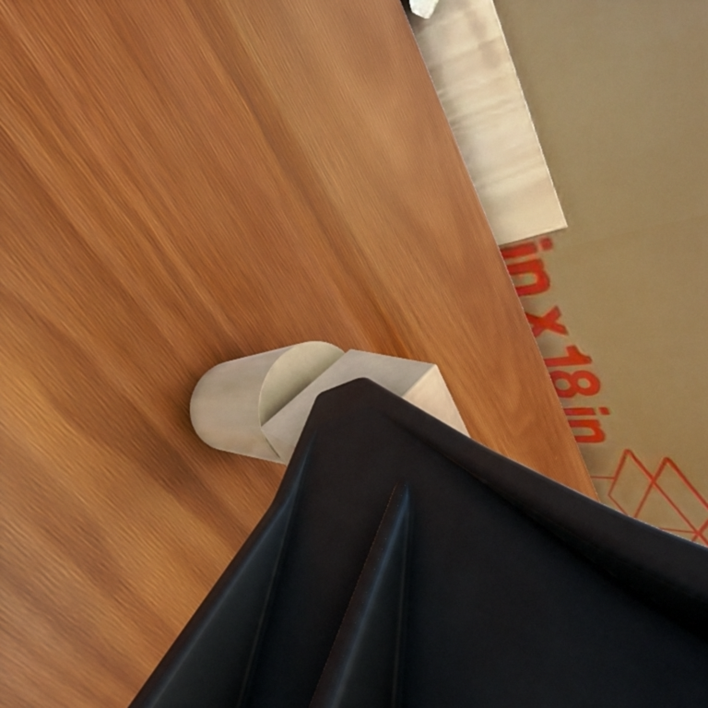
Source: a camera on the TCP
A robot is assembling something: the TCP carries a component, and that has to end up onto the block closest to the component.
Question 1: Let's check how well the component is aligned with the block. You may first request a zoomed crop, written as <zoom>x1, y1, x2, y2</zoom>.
<zoom>160, 240, 490, 570</zoom>
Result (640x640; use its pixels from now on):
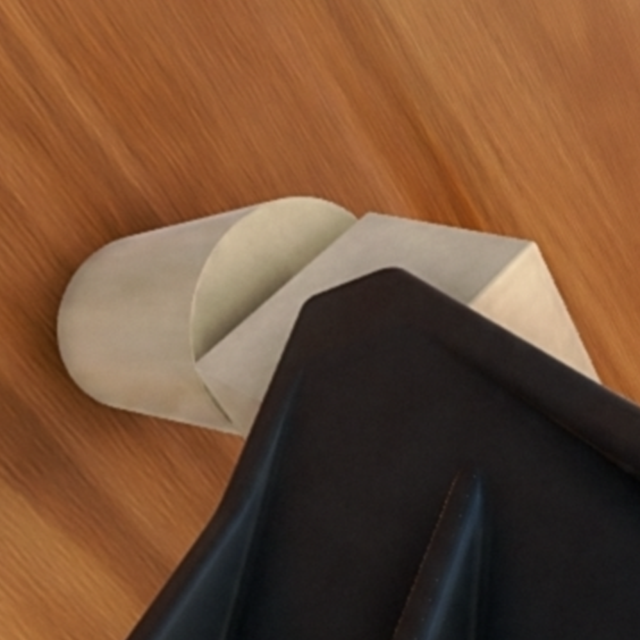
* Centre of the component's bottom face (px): (341, 375)
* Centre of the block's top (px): (301, 320)
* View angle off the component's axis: 38 degrees
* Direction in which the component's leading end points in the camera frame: [-0.60, -0.13, 0.79]
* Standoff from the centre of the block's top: 7 mm
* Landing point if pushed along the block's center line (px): (306, 366)

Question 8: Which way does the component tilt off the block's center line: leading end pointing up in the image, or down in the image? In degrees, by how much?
5 degrees up

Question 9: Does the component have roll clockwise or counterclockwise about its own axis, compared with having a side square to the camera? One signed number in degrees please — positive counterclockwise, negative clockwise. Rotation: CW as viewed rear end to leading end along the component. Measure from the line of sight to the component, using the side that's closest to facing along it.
-28

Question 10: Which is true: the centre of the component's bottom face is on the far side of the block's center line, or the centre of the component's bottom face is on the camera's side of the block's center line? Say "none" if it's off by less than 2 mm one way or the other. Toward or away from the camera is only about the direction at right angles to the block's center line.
Far side

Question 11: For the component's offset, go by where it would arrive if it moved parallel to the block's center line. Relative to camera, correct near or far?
Near
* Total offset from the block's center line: 6 mm
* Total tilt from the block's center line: 5 degrees
